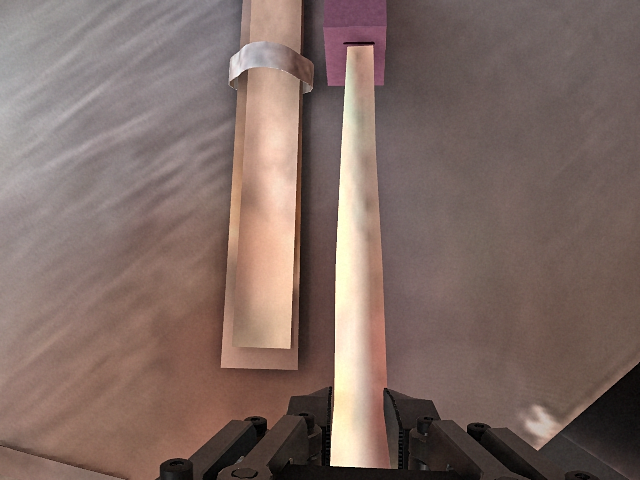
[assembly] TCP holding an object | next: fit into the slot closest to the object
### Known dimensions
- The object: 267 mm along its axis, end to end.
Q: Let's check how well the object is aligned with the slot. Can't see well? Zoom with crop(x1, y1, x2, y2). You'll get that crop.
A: crop(320, 10, 430, 120)
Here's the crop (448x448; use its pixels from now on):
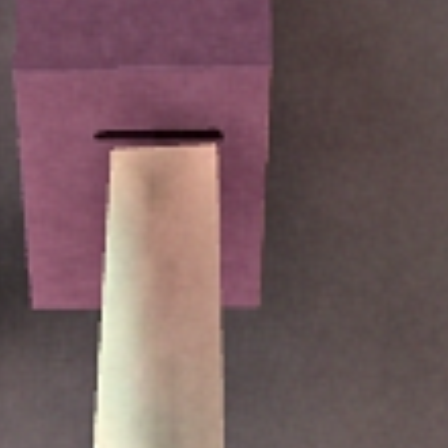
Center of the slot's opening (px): (158, 134)
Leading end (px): (164, 147)
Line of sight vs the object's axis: 52°
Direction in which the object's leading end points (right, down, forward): [0.03, -0.93, 0.35]
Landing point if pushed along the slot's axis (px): (164, 124)
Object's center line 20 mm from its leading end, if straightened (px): (162, 285)
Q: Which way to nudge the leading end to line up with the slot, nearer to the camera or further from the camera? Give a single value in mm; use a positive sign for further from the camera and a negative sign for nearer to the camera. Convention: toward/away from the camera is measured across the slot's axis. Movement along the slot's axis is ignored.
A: 2
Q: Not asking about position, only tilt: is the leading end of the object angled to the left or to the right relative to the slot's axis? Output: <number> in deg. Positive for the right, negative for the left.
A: 0
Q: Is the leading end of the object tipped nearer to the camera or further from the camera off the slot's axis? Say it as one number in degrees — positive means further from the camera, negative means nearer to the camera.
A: -5
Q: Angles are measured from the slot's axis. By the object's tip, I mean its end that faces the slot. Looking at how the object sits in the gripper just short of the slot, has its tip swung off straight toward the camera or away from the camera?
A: Its tip has swung 5° toward the camera.
